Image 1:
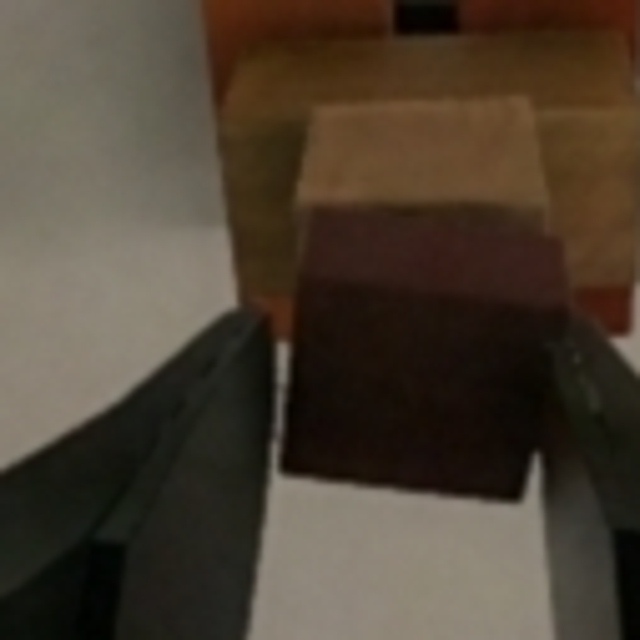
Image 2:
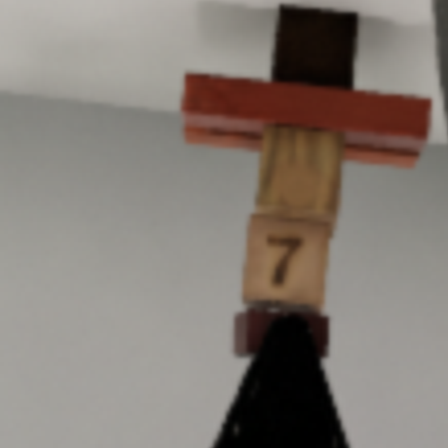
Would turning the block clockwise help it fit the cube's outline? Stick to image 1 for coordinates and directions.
No.
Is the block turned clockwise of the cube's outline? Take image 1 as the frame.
Yes.
